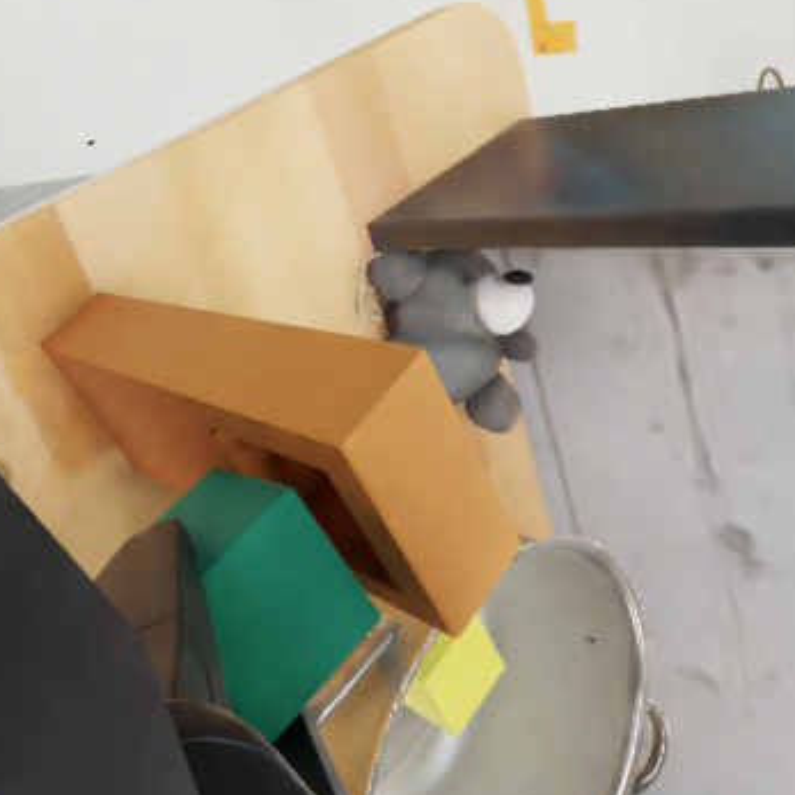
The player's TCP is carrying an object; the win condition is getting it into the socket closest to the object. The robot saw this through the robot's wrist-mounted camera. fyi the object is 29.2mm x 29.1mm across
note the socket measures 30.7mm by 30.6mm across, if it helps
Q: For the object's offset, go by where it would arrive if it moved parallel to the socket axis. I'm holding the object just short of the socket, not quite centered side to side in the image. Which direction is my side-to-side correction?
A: Leftward.
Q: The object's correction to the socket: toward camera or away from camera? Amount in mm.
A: Toward camera, 6.7 mm.
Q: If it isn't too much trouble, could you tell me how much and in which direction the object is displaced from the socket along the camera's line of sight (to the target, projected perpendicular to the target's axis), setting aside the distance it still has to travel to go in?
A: 6.7 mm away from the camera
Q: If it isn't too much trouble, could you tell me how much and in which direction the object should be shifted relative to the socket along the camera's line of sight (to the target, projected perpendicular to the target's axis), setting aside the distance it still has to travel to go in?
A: 6.7 mm toward the camera
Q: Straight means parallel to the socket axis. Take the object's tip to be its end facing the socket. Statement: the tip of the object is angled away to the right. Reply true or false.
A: true
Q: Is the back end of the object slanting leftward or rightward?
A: It slants leftward.
